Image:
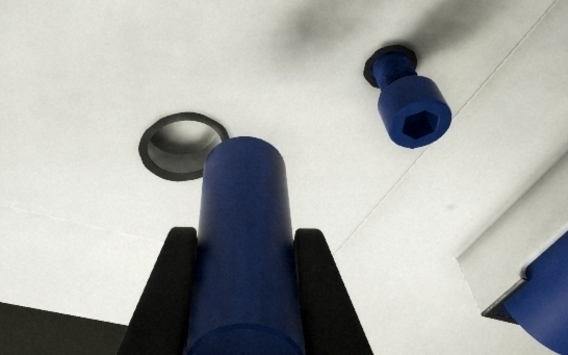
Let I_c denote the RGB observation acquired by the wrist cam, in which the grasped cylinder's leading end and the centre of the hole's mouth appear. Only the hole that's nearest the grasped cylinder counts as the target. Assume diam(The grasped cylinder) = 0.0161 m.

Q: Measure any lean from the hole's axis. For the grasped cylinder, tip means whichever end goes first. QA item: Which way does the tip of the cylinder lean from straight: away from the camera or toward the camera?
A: The tip leans 13° away from the camera.
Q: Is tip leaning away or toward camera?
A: away
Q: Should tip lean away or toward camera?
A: toward
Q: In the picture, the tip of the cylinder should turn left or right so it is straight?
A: left
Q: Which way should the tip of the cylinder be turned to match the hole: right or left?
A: Left
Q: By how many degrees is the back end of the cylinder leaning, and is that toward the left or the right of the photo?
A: 7°, toward the left.
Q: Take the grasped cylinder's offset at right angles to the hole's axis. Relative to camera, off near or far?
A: Near
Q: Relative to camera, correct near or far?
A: Far
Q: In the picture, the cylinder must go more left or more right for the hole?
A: More left
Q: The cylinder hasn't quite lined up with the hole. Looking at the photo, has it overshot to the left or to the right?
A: It has overshot to the right.
